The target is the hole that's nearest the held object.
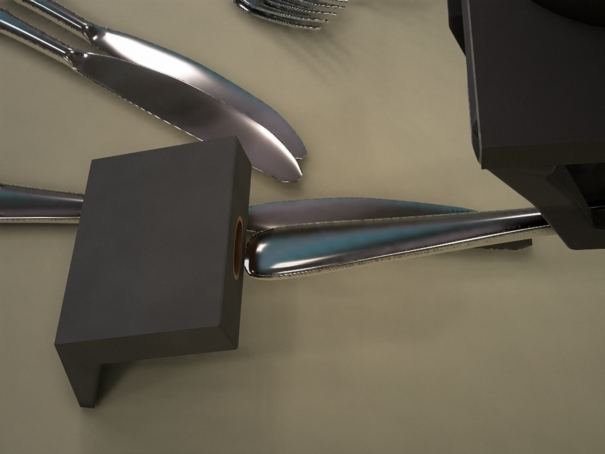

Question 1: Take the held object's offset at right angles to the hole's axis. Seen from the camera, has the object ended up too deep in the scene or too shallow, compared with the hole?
Too deep
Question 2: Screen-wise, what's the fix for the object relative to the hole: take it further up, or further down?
Take it further up on the screen.
